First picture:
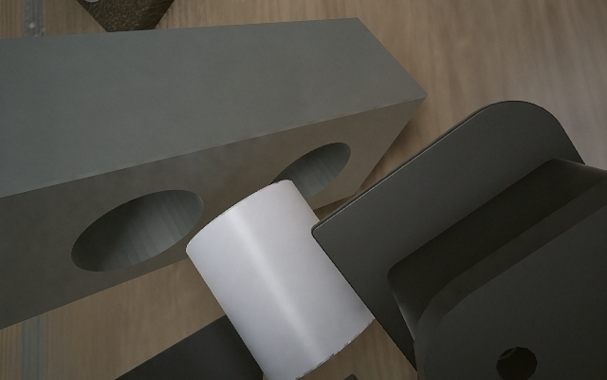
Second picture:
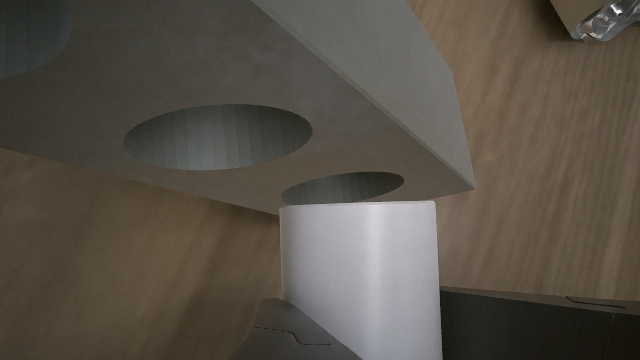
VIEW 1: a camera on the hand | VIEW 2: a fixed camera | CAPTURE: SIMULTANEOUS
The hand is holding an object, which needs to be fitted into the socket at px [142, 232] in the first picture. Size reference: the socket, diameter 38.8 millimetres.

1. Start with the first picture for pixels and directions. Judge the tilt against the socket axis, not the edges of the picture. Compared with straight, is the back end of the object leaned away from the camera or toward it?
Away from the camera
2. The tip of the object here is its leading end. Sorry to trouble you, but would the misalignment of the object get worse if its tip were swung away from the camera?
No
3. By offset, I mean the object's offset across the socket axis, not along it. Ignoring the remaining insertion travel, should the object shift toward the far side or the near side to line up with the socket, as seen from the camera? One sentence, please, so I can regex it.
It should shift toward the far side.
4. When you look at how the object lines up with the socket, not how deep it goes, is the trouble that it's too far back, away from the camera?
No
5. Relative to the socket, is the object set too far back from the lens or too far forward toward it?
Too far forward toward the lens, 12 mm.
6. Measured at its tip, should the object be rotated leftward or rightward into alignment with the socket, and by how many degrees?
Rightward, 3.7°
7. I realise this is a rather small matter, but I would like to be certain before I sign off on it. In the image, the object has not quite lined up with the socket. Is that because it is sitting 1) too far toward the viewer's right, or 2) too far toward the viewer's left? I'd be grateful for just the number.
1
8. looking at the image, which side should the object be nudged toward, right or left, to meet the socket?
left
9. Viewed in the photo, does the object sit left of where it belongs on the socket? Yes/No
No
